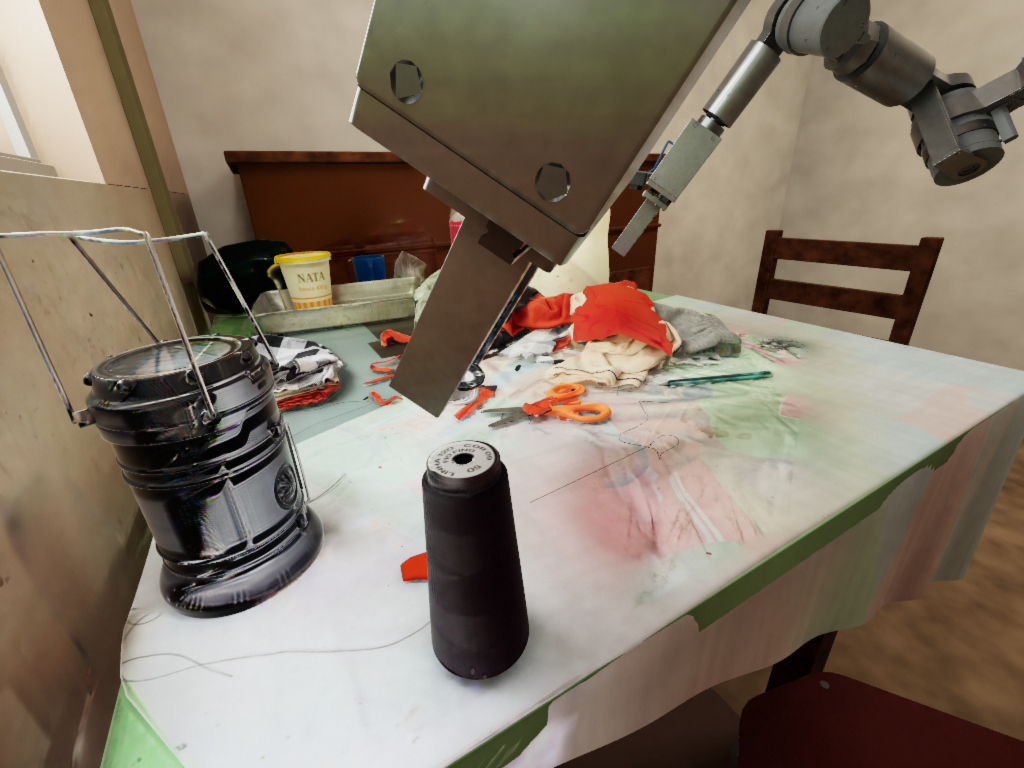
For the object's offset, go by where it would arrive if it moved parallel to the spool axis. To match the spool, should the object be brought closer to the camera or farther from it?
Closer
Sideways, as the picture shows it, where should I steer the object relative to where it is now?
Further right
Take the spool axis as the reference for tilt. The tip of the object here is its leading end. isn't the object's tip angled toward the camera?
no
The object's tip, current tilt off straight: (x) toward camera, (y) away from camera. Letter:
y
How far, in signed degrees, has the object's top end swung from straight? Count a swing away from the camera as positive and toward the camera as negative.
-15°
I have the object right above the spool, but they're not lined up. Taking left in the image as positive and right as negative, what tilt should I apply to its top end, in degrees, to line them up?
15°
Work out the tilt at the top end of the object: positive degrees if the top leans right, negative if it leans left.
+15°
